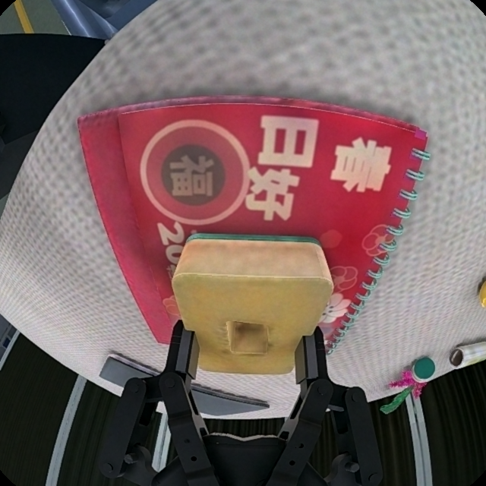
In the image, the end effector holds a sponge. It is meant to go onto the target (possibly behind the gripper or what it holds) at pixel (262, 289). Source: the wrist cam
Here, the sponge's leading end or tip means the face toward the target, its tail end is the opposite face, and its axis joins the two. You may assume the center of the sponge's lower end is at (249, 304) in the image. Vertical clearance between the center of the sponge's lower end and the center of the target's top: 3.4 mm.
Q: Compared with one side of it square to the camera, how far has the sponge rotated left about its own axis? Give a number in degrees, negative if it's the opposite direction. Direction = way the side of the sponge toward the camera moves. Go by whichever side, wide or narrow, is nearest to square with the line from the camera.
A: -1

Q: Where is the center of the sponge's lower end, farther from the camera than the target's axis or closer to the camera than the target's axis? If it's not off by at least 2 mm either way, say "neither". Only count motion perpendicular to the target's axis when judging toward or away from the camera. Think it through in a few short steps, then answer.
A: Leading end at (249, 304), target at (262, 289)
Gap along the axis ≈ 3.4 mm
Pushed straight on, it lands at (249, 300)
Its miss has a component of 10.9 px farther from the camera
Scale that way ≈ 0.99 px/mm
Offset = 10.9 / 0.99 = 11.0 mm
Final answer: farther

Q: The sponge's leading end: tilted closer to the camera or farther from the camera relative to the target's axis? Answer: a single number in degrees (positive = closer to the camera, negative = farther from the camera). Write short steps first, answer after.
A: Leading end at (249, 304)
20 mm back along its center line: (248, 331)
If it were straight, that would be at (247, 331)
The difference has a component of 0.1 px farther from the camera
At about 0.83 px/mm, that's 0.1 / 0.83 = 0.1 mm
Its tail end leans asin(0.1 / 20) = 0° that way
Final answer: 0

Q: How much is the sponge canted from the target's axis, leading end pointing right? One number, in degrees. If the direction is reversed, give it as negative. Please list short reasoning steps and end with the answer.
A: Leading end at (249, 304)
20 mm back along its center line: (248, 331)
If it were straight, that would be at (247, 331)
The difference has a component of 0.7 px right
At about 1.7 px/mm, that's 0.7 / 1.7 = 0.4 mm
Its tail end leans asin(0.4 / 20) = 1° that way, so its leading end points left
Final answer: -1

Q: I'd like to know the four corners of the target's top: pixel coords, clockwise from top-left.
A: (110, 112), (429, 133), (324, 357), (181, 350)

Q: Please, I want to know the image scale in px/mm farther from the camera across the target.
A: 1.0

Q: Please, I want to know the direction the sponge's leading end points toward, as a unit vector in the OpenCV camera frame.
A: [0.04, -0.62, 0.78]

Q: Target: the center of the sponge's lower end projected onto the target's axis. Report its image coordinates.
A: (262, 294)
